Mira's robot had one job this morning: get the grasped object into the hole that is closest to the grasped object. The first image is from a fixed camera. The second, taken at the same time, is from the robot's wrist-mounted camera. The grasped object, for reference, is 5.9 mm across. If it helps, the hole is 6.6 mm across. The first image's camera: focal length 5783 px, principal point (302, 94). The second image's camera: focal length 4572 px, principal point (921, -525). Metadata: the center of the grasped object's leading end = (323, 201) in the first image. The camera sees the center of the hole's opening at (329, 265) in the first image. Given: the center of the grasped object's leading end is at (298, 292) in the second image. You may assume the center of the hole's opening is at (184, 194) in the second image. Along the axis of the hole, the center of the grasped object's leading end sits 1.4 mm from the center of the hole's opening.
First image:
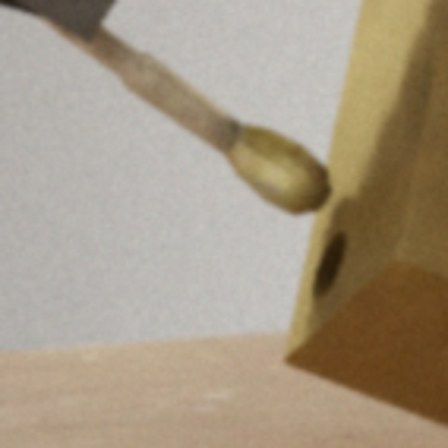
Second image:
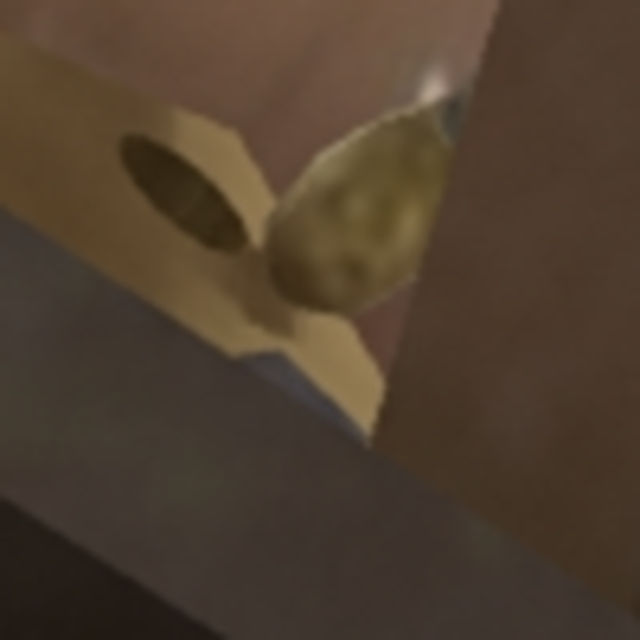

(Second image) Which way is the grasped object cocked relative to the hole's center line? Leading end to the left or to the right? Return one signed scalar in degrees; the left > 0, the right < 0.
-2
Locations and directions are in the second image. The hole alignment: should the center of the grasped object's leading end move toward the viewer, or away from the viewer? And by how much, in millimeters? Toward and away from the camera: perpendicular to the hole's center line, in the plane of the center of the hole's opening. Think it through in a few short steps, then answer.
The second image: leading end at (298, 292), hole at (184, 194)
The first image: leading end at (323, 201), hole at (329, 265)
Let g be the gap along the axis, d the offset away from the second image's camera, and s the offset to the right in the second image
s ≈ 5.8 mm
In the second image it looks 0.1 mm out along the axis: 0.94 g + 0.33 d - 0.01 s = 0.1
In the first image it looks -5.2 mm across the axis (down is positive): 0.96 d - 0.29 s = -5.2
Solving: g = 1.5 mm, d = -3.7 mm
Final answer: 3.7 mm away
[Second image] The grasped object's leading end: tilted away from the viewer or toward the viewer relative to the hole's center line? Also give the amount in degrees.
14° away
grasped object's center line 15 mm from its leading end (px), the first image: (194, 109)
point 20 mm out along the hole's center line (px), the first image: (126, 185)
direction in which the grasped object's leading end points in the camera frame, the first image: [0.76, 0.55, 0.35]
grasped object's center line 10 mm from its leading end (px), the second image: (445, 120)
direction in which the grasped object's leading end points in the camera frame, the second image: [-0.60, 0.71, 0.35]
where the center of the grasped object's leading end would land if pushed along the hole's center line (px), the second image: (273, 319)
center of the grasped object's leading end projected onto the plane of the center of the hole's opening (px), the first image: (337, 206)
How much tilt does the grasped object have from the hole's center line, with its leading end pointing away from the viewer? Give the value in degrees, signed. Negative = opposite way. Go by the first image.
6
